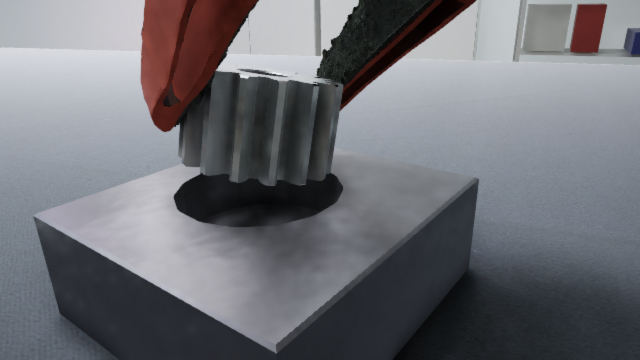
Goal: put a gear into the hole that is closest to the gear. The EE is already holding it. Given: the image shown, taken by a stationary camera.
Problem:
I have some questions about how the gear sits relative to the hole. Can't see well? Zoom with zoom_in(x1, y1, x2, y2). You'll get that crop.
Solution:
zoom_in(90, 0, 370, 280)
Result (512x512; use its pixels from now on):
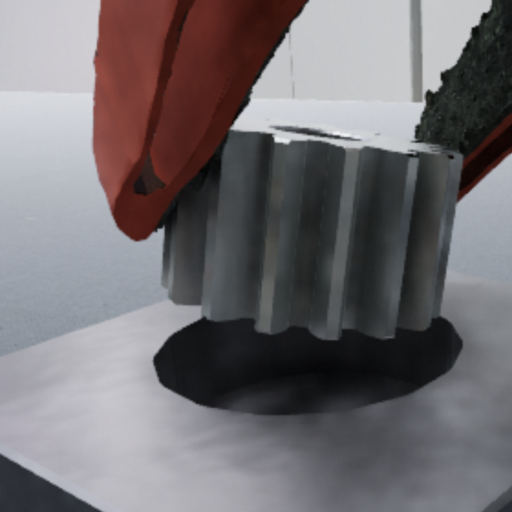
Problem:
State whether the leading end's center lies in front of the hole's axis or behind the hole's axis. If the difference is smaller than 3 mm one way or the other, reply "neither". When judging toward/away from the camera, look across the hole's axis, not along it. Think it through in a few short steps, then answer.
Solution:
Leading end at (303, 298), hole at (310, 344)
Gap along the axis ≈ 5.9 mm
Pushed straight in, it lands at (306, 333)
Its miss has a component of 11.9 px away from the viewer
Scale that way ≈ 2.43 px/mm
Offset = 11.9 / 2.43 = 4.9 mm
Answer: behind
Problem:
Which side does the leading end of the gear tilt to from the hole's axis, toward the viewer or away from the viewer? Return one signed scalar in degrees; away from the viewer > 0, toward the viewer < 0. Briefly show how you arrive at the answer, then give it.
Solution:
If it were straight, the gear would be seen about 71° from end-on
It's seen about 75° from end-on
Its back end leans 75 - 71 = 4° away from the viewer, so its leading end points toward the viewer
Answer: -4
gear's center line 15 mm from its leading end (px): (313, 202)
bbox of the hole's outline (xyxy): [154, 294, 460, 414]
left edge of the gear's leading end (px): (162, 284)
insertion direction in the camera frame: [0.02, 0.93, 0.37]
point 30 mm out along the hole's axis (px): (296, 146)
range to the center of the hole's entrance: 13.1 cm
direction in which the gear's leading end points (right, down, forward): [-0.14, 0.95, 0.27]
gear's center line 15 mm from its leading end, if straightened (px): (296, 203)
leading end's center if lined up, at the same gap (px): (307, 308)
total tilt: 11°
